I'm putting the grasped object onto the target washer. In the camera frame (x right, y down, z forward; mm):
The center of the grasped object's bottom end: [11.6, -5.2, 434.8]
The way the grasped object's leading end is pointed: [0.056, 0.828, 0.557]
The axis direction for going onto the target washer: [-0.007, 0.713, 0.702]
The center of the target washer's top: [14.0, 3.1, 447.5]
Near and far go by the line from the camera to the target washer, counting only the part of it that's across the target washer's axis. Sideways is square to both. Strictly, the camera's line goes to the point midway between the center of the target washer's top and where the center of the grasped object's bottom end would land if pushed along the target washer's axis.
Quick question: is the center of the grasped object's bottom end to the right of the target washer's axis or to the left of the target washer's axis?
left
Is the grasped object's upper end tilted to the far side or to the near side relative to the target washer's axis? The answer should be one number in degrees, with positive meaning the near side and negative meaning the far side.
-10
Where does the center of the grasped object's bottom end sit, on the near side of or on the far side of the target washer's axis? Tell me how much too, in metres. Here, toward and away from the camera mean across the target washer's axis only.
0.0034 m to the near side
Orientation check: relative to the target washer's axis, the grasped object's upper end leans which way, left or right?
left
